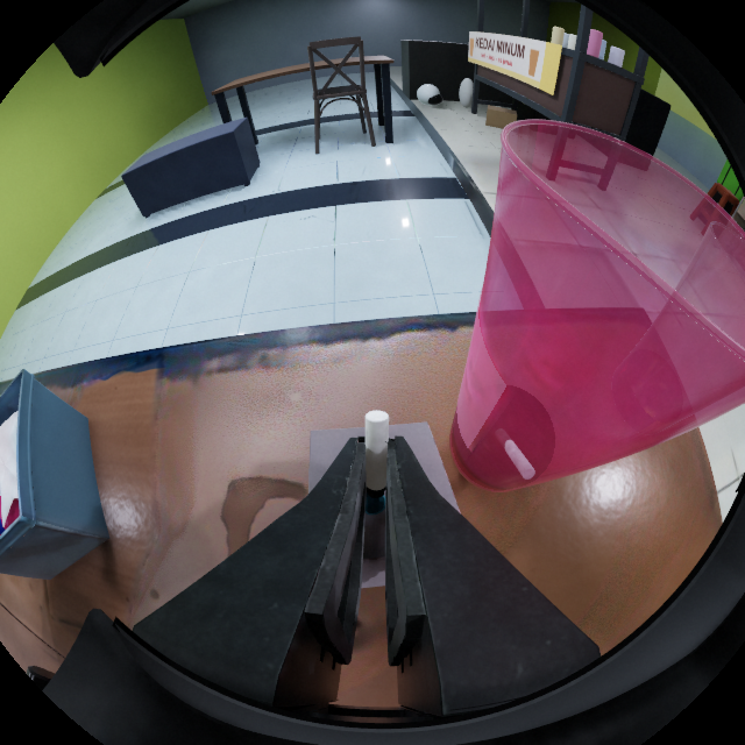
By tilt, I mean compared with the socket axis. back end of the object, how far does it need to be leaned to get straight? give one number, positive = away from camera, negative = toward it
-13°
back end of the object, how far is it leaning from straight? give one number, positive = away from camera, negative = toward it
+13°
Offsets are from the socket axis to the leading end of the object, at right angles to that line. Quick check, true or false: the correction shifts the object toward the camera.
False
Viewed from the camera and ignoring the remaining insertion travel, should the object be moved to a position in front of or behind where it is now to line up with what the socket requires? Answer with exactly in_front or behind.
behind
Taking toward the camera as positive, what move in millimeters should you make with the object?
-2 mm
